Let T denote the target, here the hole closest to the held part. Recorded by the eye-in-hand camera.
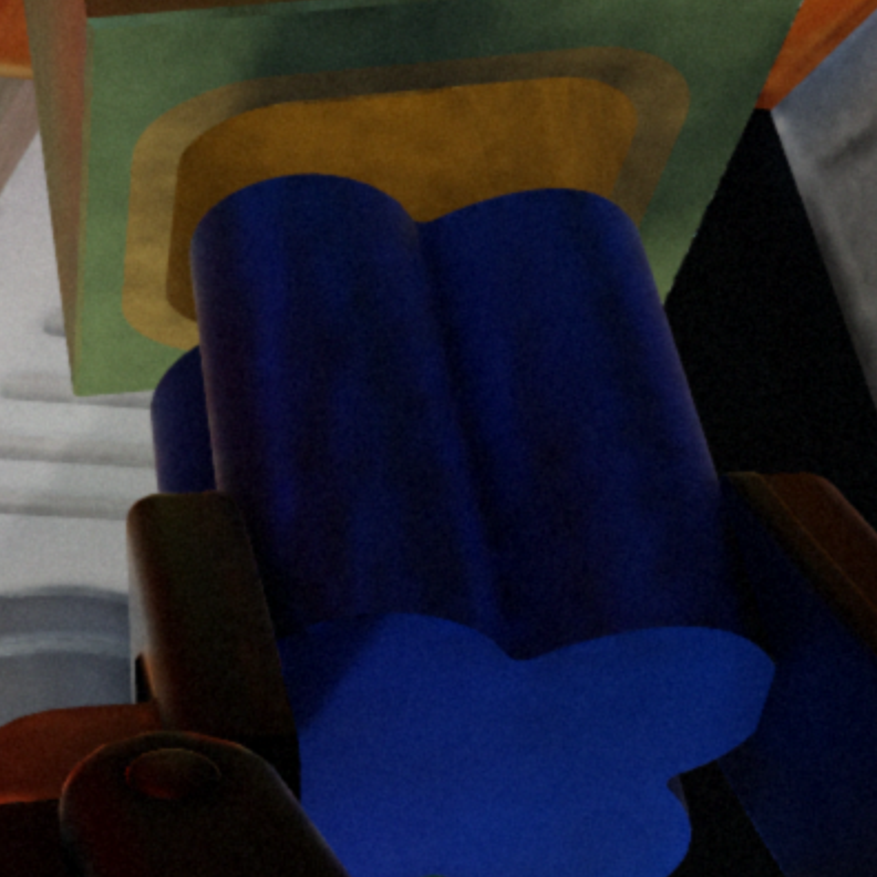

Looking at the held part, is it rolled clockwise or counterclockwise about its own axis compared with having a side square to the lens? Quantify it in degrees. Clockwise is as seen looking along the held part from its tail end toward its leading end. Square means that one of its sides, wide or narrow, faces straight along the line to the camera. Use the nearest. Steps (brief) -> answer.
Across its leading end, its midline runs from (169, 323) to (603, 350)
Square to the camera, that would run from (170, 375) to (612, 298)
So it's rolled about 20° clockwise
Answer: 20 deg clockwise
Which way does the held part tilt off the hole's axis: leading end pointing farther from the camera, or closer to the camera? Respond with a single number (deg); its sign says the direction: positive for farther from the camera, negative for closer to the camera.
14
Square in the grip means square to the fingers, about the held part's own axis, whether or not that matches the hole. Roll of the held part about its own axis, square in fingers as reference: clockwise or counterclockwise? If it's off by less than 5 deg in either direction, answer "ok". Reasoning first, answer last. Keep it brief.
Across its leading end, its midline runs from (169, 323) to (603, 350)
Square in the fingers, that would run from (166, 346) to (611, 328)
So it's rolled about 9° clockwise
Answer: Clockwise
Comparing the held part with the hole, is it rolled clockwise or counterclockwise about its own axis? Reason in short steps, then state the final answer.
Across its leading end, its midline runs from (169, 323) to (603, 350)
Matched to the hole, that would run from (166, 344) to (610, 330)
So it's rolled about 8° clockwise
Answer: Clockwise
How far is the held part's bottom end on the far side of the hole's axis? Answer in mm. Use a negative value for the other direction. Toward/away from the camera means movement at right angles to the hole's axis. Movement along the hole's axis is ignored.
-2.4
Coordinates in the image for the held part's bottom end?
(387, 337)
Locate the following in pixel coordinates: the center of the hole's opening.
(391, 214)
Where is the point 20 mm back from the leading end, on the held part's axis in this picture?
(428, 540)
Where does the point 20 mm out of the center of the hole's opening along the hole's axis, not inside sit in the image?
(439, 431)
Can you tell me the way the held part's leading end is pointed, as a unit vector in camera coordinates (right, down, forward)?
[0.00, -0.67, 0.74]
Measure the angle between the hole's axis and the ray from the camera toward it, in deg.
61
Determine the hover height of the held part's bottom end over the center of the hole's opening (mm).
12.4
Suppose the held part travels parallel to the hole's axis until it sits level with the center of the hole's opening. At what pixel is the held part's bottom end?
(359, 205)
